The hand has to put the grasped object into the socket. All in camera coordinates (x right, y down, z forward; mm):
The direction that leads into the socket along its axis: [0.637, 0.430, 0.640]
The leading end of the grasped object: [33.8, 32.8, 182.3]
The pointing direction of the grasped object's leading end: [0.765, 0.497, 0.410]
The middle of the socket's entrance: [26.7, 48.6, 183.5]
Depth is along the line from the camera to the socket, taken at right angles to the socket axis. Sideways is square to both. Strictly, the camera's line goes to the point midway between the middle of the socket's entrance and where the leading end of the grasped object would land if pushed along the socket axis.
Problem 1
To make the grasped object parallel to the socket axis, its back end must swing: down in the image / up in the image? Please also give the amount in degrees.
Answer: 1° down
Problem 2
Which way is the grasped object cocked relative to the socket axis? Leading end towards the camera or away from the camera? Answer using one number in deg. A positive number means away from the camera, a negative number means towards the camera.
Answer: -16
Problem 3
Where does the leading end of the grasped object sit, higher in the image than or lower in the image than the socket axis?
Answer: higher
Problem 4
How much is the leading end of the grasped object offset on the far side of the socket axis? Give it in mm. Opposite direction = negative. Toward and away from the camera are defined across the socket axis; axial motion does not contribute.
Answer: -1.6
